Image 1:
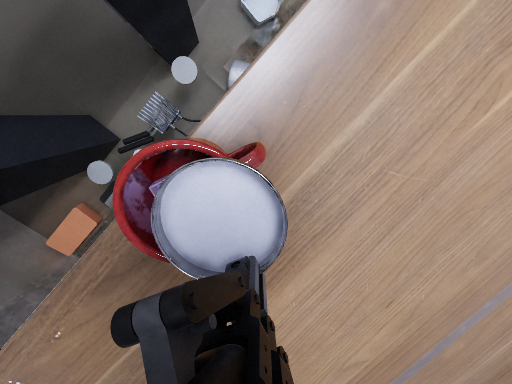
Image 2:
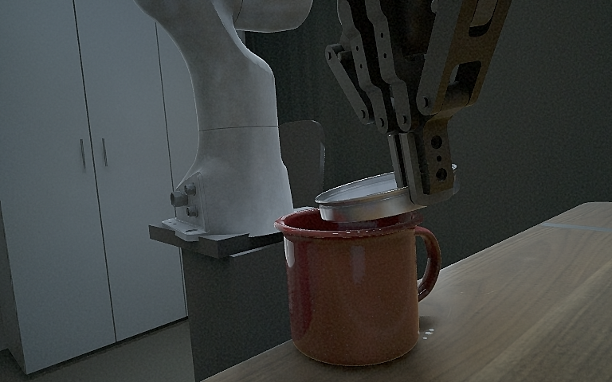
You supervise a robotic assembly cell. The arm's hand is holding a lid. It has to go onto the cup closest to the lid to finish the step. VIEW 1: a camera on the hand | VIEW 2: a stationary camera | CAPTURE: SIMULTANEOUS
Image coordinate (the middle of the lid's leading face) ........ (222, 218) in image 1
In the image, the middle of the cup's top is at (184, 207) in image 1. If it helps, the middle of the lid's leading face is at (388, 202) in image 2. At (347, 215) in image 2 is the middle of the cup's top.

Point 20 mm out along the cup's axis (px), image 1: (180, 218)
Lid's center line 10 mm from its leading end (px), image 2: (384, 186)
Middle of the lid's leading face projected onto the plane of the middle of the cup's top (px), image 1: (222, 213)

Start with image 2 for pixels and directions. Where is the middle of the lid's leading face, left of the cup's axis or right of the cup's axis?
Right

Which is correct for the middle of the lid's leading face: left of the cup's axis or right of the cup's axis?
Right
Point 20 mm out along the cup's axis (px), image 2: (345, 184)
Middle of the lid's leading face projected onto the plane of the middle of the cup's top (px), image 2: (389, 215)

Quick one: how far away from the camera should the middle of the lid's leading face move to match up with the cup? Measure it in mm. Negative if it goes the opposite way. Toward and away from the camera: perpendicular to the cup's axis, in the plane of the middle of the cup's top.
5
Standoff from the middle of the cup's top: 8 mm
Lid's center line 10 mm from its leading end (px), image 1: (219, 224)

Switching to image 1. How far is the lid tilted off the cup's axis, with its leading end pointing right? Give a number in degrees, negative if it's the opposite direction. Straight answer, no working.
10

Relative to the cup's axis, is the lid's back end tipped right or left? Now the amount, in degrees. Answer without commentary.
Left, 10°

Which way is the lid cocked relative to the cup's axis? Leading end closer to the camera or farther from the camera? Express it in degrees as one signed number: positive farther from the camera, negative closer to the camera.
-3

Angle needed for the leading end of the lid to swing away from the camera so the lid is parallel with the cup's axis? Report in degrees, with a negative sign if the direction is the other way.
3
